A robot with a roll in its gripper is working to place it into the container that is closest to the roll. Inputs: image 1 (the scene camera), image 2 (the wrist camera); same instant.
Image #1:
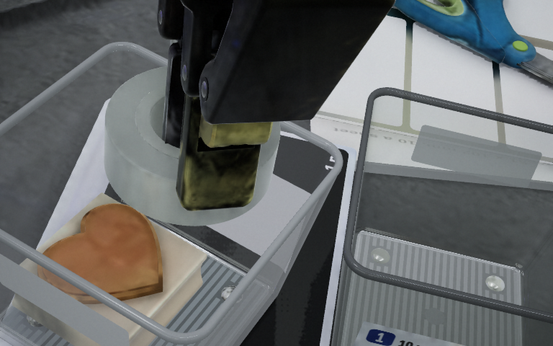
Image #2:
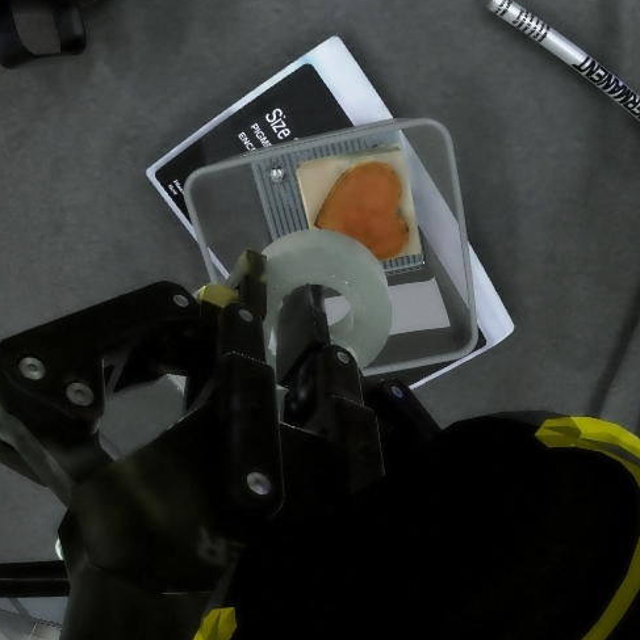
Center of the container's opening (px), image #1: (150, 167)
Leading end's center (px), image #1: (189, 163)
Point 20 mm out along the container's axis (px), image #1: (154, 121)
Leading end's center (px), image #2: (317, 295)
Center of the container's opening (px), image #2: (338, 270)
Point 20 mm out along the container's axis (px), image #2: (338, 294)
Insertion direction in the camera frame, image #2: [0.10, -0.38, 0.92]
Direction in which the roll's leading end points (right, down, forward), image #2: [0.10, -0.37, 0.92]
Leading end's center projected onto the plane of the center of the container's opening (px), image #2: (317, 292)
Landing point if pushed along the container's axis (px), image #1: (188, 169)

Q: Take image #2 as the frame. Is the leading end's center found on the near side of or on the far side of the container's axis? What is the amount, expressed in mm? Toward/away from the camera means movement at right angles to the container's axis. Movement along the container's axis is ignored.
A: 9.7 mm to the far side

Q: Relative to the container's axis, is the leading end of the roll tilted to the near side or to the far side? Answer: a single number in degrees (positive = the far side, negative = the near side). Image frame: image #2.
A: 0.6

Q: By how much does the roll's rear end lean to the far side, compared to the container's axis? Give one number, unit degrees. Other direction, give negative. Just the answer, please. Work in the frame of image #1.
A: -0.4
